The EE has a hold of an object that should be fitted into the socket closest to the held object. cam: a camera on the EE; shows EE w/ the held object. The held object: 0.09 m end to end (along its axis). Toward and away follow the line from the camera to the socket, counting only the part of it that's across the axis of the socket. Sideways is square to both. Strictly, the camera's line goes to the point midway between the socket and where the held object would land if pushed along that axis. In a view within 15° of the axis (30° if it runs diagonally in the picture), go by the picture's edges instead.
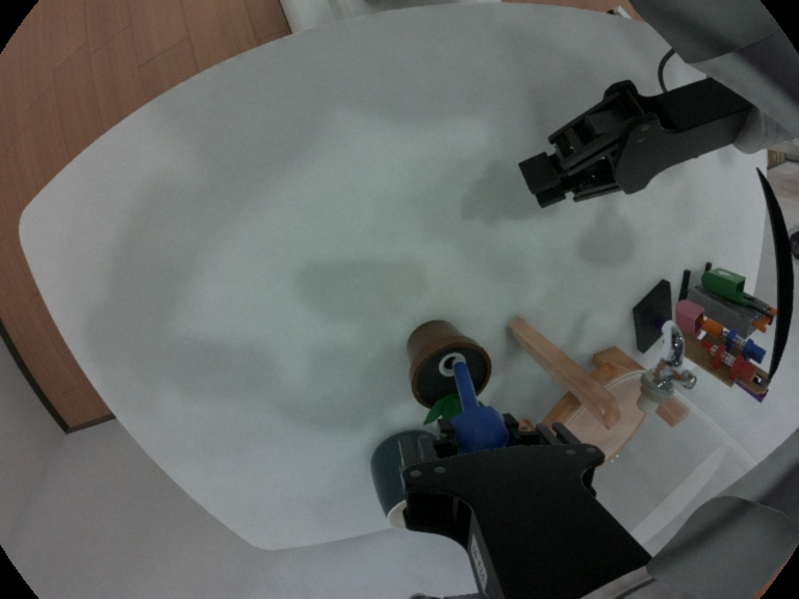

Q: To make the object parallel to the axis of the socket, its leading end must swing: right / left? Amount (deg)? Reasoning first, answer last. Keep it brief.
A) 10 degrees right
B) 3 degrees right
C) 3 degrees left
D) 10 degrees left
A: Leading end at (458,361)
50 mm back along its center line: (470,407)
If it were straight, that would be at (483,402)
The difference has a component of 13.4 px left
At about 1.56 px/mm, that's 13.4 / 1.56 = 8.6 mm
Its tail end leans asin(8.6 / 50) = 10° that way, so its leading end points right
Answer: D
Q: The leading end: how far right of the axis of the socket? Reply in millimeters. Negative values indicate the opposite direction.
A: 5.1
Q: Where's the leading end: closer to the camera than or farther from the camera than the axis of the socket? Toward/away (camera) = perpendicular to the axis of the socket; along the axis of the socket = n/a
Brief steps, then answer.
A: Leading end at (458,361), socket at (452,364)
Gap along the axis ≈ 3.0 mm
Pushed straight in, it lands at (456,359)
Its miss has a component of 2.3 px closer to the camera
Scale that way ≈ 0.98 px/mm
Offset = 2.3 / 0.98 = 2.3 mm
Answer: closer
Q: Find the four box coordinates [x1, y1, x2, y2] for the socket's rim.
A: [443, 356, 461, 372]
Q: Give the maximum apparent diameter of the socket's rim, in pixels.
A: 19
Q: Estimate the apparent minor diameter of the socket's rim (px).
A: 15
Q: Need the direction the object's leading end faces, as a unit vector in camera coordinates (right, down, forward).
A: [-0.02, -0.43, 0.90]
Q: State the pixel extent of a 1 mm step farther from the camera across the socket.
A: 1.0
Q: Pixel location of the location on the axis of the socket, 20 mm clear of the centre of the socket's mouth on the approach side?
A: (461,379)
